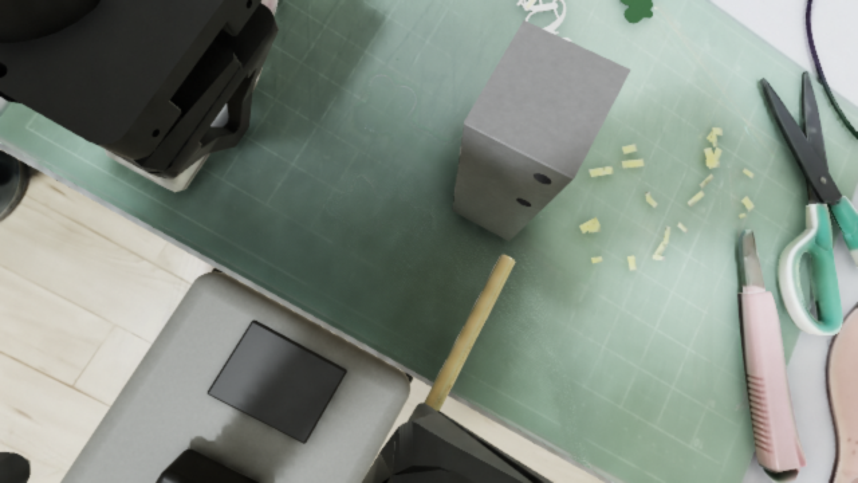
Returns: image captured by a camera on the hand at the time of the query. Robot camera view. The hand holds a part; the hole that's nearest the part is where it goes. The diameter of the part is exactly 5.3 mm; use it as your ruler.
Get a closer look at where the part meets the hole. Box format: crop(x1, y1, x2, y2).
crop(420, 110, 650, 340)
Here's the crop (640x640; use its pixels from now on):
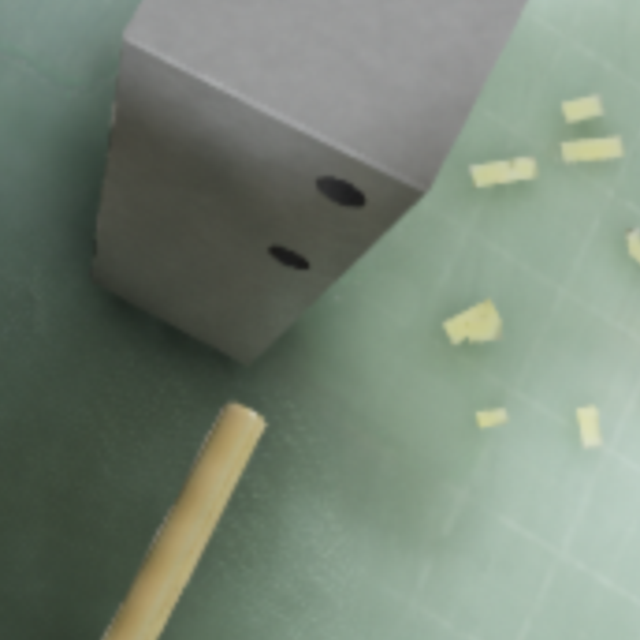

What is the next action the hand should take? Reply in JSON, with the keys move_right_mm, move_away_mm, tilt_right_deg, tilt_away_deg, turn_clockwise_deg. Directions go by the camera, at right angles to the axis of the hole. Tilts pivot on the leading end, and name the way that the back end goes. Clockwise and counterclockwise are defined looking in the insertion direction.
{"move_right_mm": -2.3, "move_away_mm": -8.4, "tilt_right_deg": -1, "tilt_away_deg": 1, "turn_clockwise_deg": 0}
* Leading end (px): (246, 412)
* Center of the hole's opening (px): (340, 192)
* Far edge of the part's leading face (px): (243, 416)
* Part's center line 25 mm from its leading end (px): (148, 602)
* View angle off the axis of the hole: 66°
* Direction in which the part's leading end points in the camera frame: [0.48, -0.86, 0.17]
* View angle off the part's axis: 77°
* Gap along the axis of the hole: 26.0 mm
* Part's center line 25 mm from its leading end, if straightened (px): (146, 601)
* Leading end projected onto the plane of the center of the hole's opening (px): (344, 226)
